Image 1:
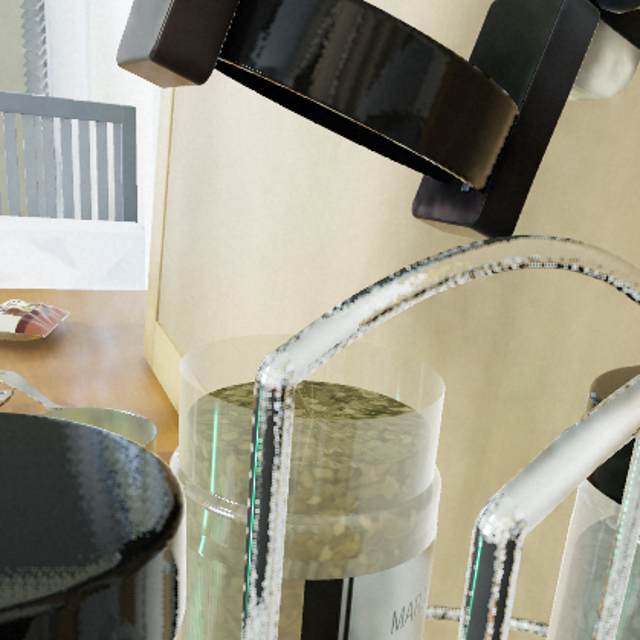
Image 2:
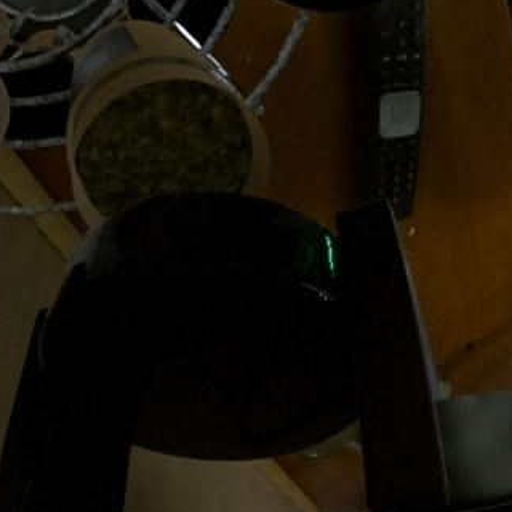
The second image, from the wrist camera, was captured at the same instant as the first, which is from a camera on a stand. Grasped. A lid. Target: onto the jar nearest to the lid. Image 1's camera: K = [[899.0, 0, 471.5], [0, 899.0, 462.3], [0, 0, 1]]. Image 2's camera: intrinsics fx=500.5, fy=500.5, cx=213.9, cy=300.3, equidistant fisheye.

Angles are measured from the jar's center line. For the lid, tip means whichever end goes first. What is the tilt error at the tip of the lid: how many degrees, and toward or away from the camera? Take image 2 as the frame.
3.7° toward the camera
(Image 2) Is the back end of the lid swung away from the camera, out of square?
Yes
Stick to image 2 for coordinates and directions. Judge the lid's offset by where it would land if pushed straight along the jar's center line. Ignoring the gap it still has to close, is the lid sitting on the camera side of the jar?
No
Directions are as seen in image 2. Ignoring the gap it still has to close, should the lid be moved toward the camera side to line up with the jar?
Yes
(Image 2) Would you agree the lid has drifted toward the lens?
No
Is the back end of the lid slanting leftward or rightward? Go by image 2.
It slants leftward.
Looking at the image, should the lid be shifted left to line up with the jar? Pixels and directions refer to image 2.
No
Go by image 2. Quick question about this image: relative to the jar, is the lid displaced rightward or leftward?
It's displaced leftward.
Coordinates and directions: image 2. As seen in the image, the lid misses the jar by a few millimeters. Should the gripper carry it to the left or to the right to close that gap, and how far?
To the right, 2.1 mm
